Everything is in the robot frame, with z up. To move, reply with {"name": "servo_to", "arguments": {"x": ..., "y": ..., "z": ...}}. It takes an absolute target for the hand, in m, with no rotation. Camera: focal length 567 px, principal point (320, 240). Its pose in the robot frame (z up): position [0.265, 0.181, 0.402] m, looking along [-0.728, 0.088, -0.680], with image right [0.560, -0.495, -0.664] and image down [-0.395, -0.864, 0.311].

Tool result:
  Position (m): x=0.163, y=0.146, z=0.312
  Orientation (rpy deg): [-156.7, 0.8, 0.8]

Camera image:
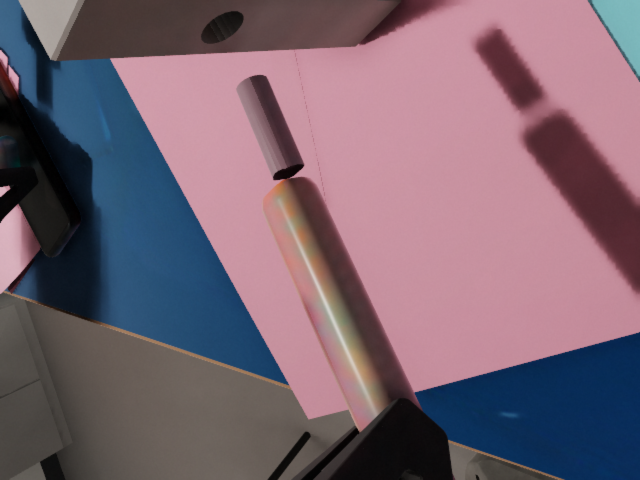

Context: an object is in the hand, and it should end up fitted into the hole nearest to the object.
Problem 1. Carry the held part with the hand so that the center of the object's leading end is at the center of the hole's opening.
{"name": "servo_to", "arguments": {"x": 0.169, "y": 0.159, "z": 0.317}}

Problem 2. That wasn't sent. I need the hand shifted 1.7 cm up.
{"name": "servo_to", "arguments": {"x": 0.163, "y": 0.146, "z": 0.329}}
